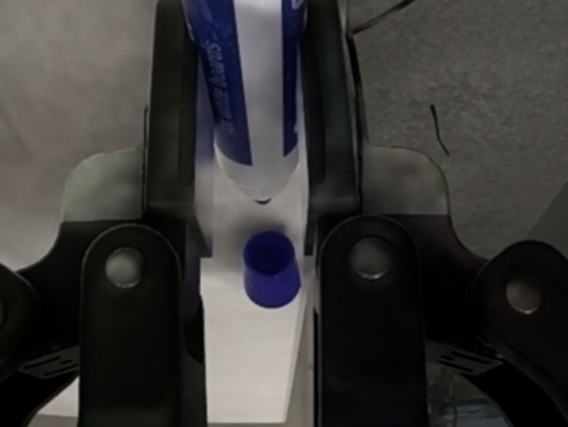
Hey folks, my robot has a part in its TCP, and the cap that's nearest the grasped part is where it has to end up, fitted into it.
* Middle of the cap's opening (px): (268, 253)
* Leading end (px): (263, 199)
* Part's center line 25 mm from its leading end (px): (259, 150)
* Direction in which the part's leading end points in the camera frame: [0.06, 0.43, 0.90]
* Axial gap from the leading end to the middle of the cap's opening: 38.2 mm
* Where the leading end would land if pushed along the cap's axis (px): (270, 263)
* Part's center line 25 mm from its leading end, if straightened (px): (257, 139)
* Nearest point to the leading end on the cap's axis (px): (261, 188)
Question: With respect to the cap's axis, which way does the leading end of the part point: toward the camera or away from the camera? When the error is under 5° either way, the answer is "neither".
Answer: Away
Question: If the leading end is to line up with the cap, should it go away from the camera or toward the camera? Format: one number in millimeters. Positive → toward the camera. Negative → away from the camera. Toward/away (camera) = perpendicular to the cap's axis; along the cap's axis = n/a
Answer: -3.2
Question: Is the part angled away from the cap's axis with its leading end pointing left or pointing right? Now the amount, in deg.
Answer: 1° left
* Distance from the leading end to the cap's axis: 3.2 mm
